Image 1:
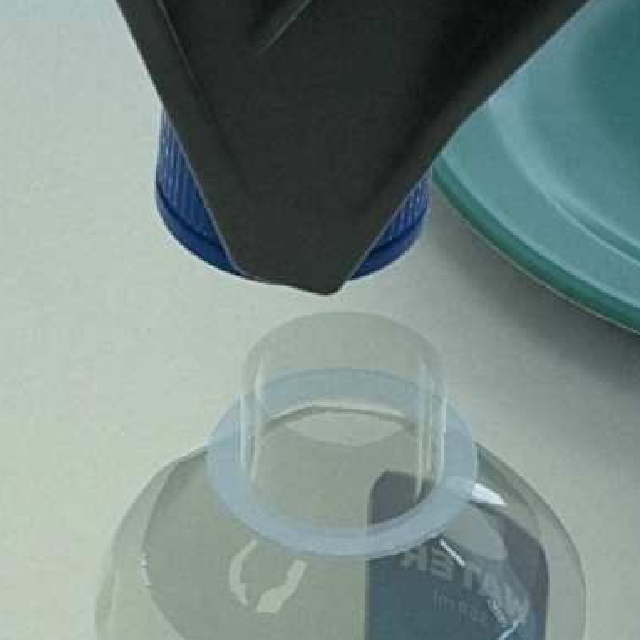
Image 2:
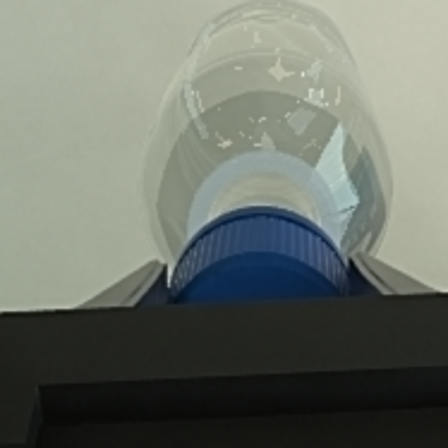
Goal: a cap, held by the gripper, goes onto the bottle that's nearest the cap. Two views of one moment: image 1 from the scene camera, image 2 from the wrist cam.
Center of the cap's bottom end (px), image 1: (291, 198)
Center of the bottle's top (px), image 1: (344, 379)
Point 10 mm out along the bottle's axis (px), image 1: (345, 315)
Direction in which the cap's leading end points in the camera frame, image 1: [-0.04, 0.72, 0.69]
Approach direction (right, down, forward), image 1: [0.02, 0.72, 0.70]
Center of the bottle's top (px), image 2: (263, 258)
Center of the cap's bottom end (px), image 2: (260, 298)
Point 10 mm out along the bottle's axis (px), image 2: (262, 284)
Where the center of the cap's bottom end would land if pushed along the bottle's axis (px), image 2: (263, 225)
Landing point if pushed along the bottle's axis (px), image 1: (290, 384)
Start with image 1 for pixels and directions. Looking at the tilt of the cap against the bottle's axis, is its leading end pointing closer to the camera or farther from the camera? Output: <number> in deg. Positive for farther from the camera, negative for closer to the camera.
-1
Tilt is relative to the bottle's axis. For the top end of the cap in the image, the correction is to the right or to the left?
left
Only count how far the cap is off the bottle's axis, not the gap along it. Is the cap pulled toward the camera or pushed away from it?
pulled
